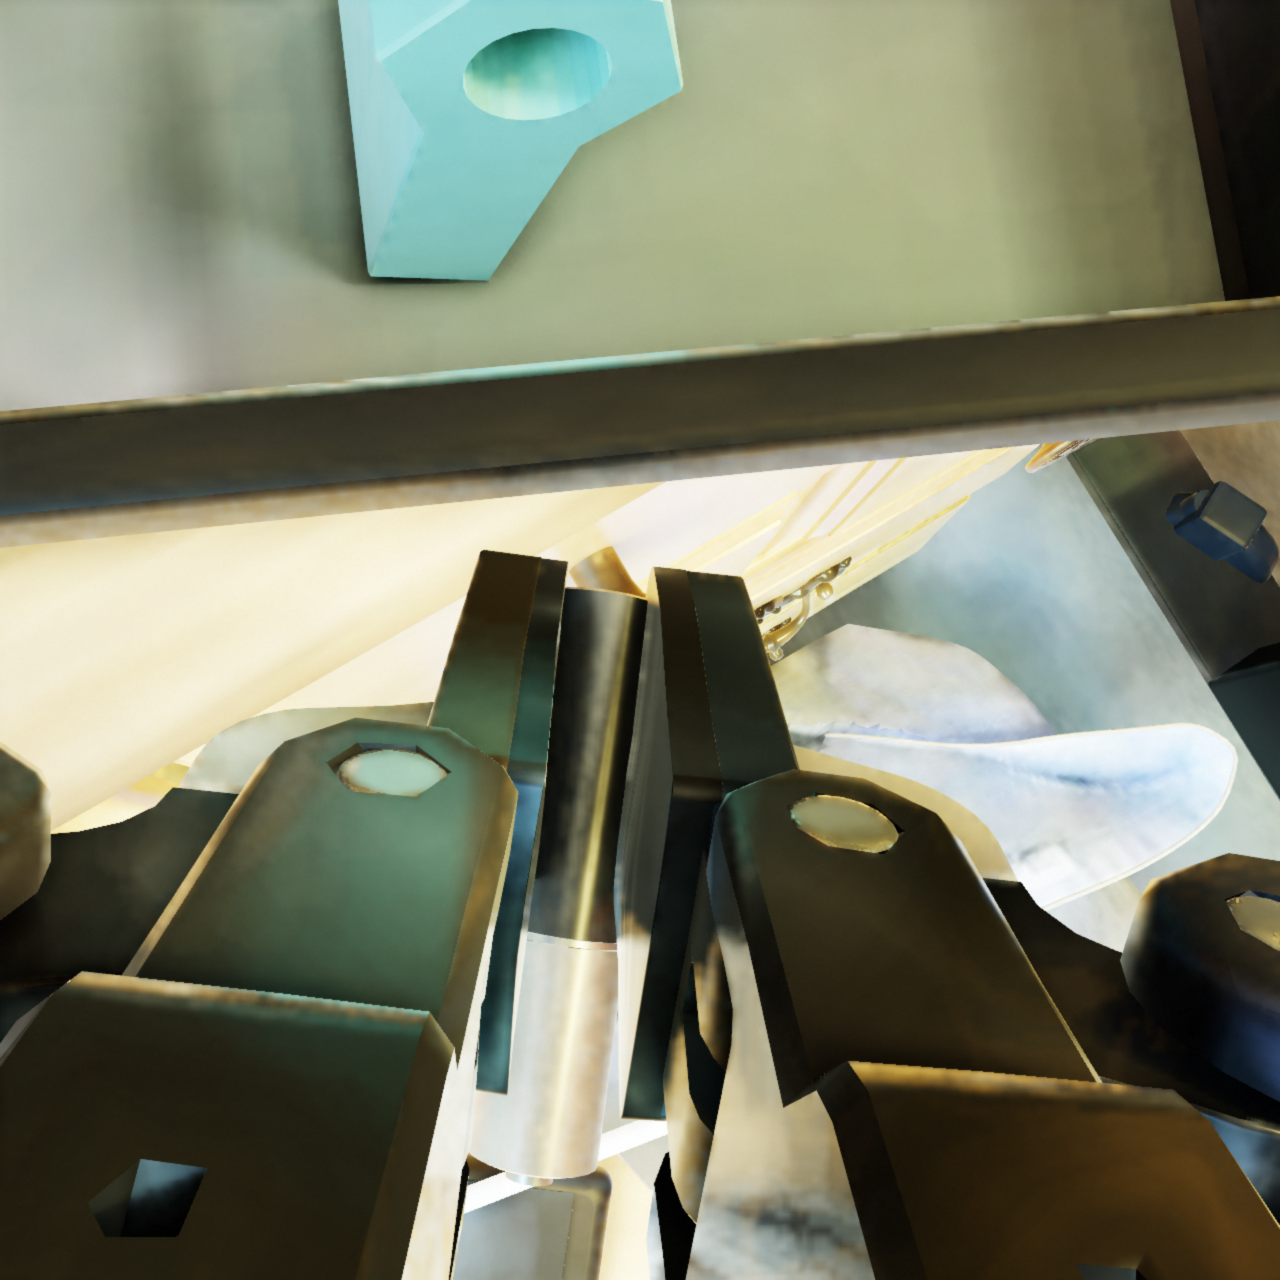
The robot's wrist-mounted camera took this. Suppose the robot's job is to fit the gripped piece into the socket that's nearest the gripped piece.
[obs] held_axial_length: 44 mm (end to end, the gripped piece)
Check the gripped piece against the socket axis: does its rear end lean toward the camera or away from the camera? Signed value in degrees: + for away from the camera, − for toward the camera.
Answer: 1
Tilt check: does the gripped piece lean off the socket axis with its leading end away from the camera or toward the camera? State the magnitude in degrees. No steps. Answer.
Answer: 1° toward
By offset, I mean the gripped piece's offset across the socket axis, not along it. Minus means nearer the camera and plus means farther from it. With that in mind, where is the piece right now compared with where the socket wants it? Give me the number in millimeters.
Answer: +3.9 mm
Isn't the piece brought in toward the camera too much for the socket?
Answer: No
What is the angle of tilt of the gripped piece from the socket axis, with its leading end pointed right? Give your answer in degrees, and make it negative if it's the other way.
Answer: 15
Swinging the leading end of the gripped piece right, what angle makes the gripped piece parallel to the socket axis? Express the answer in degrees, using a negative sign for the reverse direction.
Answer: -15
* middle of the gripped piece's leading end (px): (607,598)
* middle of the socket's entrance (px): (537,76)
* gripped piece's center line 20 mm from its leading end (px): (572,853)
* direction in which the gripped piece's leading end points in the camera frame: [0.13, -0.98, 0.12]
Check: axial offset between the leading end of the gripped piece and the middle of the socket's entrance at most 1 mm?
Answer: no
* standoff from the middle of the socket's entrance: 42.0 mm
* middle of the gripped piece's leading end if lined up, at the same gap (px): (605,589)
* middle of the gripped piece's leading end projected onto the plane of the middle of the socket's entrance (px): (541,102)
